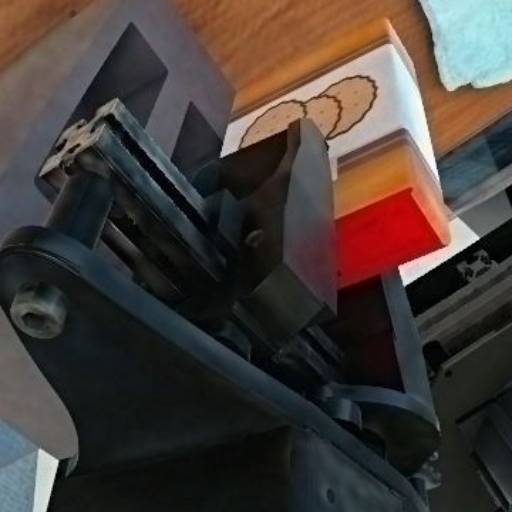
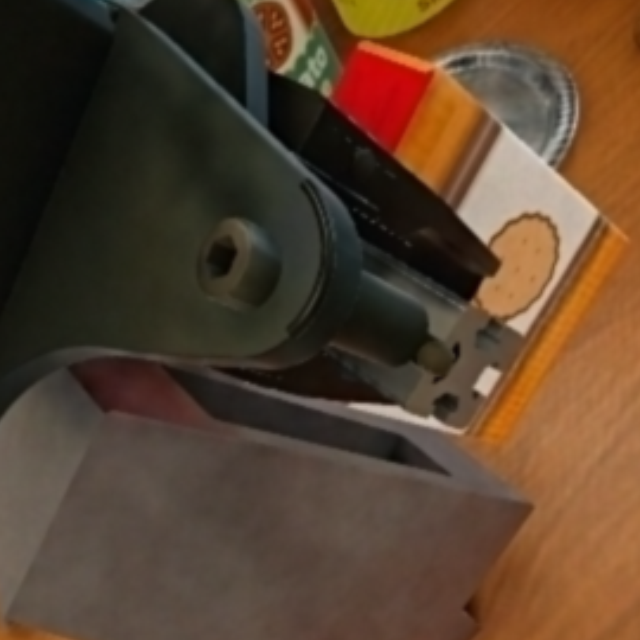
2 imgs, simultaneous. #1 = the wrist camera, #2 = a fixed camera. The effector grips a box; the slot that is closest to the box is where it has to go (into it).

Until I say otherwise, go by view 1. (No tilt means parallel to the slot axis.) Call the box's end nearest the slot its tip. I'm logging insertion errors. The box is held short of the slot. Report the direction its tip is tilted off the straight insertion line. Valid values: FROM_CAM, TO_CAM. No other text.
FROM_CAM
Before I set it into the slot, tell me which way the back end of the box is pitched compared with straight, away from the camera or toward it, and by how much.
Toward the camera by 2°
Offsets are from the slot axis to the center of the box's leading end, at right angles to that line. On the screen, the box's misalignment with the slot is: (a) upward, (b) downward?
(b) downward
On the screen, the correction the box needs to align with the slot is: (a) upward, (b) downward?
(a) upward
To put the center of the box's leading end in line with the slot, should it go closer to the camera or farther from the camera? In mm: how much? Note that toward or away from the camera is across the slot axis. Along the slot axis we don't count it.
5 mm closer
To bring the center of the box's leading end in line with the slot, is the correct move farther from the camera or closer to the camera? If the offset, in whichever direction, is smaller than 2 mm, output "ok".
closer
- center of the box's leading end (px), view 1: (235, 193)
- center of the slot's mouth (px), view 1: (188, 200)
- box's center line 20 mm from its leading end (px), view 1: (305, 160)
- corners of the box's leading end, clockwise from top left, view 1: (234, 92), (267, 135), (238, 329), (187, 280)
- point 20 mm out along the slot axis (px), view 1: (257, 167)
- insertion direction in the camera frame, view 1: [-0.87, 0.43, 0.24]
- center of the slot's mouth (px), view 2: (328, 428)
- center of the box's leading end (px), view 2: (380, 401)
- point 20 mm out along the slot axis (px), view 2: (382, 338)
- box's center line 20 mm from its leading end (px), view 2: (434, 305)
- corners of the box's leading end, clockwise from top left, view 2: (212, 338), (448, 408), (503, 446), (272, 390)
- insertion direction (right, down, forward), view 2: [-0.50, 0.81, 0.30]
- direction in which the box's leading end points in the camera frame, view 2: [-0.46, 0.83, 0.32]
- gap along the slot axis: 10 mm
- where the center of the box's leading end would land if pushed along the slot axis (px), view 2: (353, 445)
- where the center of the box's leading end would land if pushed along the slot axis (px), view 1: (202, 209)
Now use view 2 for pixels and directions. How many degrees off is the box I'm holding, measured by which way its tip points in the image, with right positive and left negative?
2°
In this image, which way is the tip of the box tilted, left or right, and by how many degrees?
Right, 2 degrees
